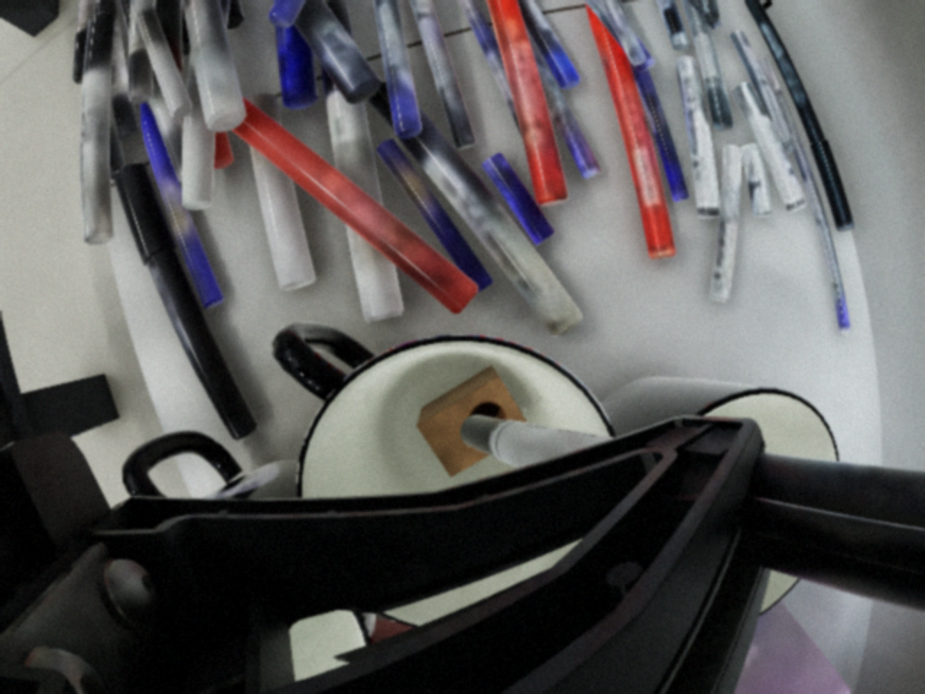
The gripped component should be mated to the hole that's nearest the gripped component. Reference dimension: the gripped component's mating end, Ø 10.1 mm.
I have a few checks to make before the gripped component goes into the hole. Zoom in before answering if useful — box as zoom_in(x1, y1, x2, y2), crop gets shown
zoom_in(420, 360, 570, 510)
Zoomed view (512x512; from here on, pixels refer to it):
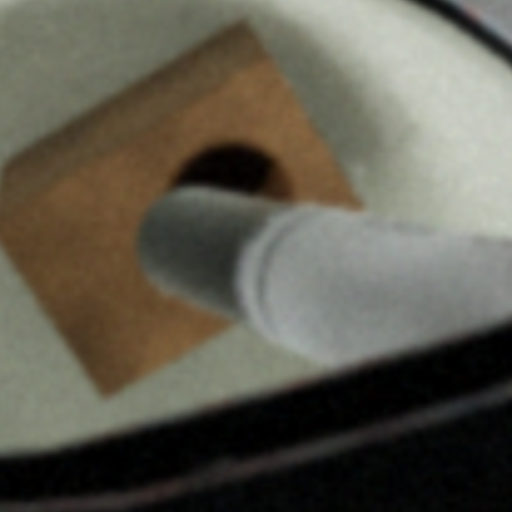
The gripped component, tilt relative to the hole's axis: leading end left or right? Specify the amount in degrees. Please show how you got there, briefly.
Leading end at (188, 242)
50 mm back along its center line: (442, 316)
If it were straight, that would be at (228, 457)
The difference has a component of 216.5 px right
At about 16.32 px/mm, that's 216.5 / 16.32 = 13.3 mm
Its tail end leans asin(13.3 / 50) = 15° that way, so its leading end points left
So: Left, 15°
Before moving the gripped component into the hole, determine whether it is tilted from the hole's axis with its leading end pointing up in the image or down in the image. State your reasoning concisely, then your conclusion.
Leading end at (188, 242)
50 mm back along its center line: (442, 316)
If it were straight, that would be at (228, 457)
The difference has a component of 121.2 px up in the image
At about 15.13 px/mm, that's 121.2 / 15.13 = 8.0 mm
Its tail end leans asin(8.0 / 50) = 9° that way, so its leading end points down in the image
So: Down
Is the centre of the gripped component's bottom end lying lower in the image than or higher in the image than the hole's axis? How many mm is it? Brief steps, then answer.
Leading end at (188, 242), hole at (231, 204)
Gap along the axis ≈ 28.9 mm
Pushed straight in, it lands at (175, 171)
Its miss has a component of 33.9 px up in the image
Scale that way ≈ 8.94 px/mm
Offset = 33.9 / 8.94 = 3.8 mm
So: Higher, 3.8 mm
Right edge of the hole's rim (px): (294, 204)
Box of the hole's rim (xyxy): [169, 144, 293, 263]
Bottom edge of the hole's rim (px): (231, 264)
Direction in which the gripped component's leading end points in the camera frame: [-0.29, 0.07, 0.96]
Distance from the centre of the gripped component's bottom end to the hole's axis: 7.2 mm
